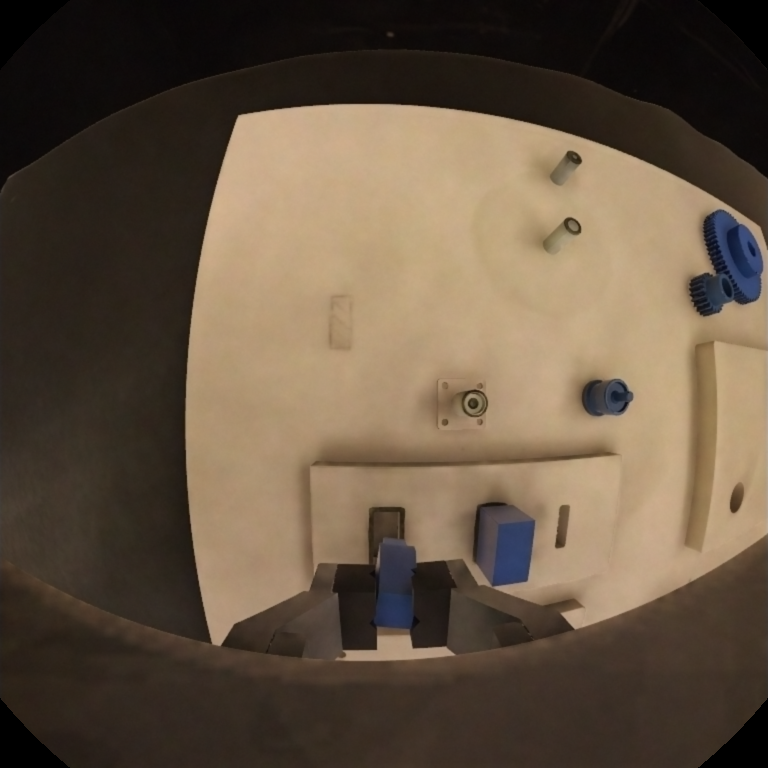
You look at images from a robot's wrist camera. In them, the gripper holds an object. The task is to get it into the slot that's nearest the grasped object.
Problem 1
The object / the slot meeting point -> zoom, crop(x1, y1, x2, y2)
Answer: crop(280, 500, 430, 650)
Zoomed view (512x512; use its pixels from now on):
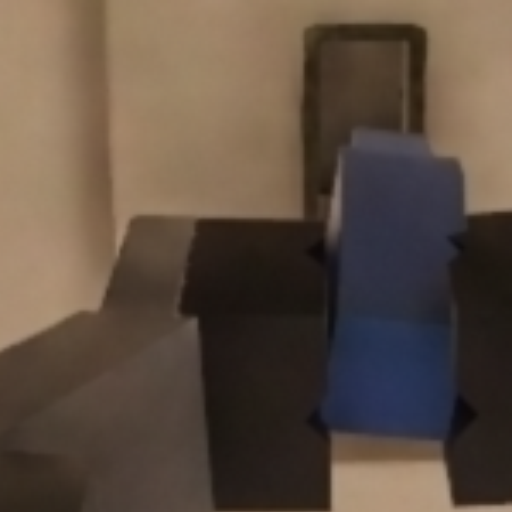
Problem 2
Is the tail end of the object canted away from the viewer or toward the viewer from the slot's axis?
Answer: Toward
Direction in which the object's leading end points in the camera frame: [-0.03, 0.10, 0.99]
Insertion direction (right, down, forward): [-0.03, 0.07, 1.00]
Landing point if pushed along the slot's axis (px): x=369, y=173
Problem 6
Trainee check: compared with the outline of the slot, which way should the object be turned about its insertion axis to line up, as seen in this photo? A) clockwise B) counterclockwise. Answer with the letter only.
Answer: B
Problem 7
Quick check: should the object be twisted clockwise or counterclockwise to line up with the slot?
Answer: counterclockwise
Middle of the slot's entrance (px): x=363, y=138
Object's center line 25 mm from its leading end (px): x=392, y=369
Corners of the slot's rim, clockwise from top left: x=318, y=39, x=410, y=39, x=406, y=230, x=318, y=230
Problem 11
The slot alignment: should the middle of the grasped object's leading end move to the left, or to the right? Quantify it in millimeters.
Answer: Left, 0.2 mm
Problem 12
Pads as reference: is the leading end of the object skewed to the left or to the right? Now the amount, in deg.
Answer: 0°
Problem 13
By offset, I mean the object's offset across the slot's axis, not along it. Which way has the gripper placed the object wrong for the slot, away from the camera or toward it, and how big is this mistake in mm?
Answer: Away from the camera, 3.9 mm.
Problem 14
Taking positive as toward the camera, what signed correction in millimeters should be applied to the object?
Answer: +3.9 mm
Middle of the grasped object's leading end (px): x=375, y=225
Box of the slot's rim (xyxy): [318, 39, 410, 230]
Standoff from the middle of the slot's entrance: 11.7 mm
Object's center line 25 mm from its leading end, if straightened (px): x=392, y=379
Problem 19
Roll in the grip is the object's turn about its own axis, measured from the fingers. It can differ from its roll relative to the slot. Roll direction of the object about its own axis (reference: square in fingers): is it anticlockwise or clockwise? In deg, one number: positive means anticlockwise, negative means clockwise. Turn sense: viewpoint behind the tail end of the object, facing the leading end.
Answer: -9
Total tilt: 2°
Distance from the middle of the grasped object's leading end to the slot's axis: 3.9 mm
